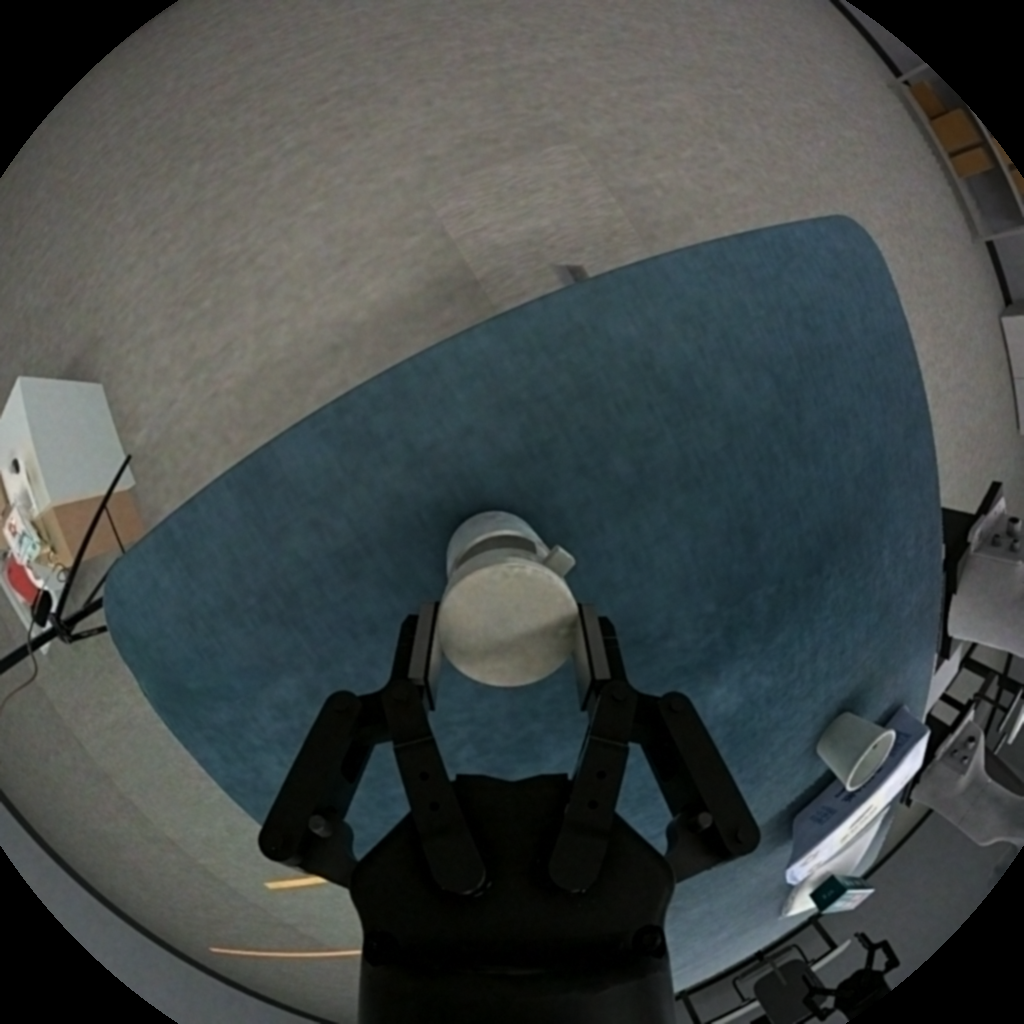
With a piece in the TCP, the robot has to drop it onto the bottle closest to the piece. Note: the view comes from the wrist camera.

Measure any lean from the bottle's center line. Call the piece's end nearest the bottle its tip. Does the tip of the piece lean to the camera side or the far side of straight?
It leans to the camera side, by 2.5°.
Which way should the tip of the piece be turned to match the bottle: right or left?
Left
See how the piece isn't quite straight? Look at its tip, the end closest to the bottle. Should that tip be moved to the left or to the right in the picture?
Left
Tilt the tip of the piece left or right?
Left
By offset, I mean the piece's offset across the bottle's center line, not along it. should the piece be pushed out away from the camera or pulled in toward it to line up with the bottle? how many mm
pulled in toward the camera, 7.2 mm
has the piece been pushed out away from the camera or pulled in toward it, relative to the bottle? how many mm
pushed out away from the camera, 7.2 mm
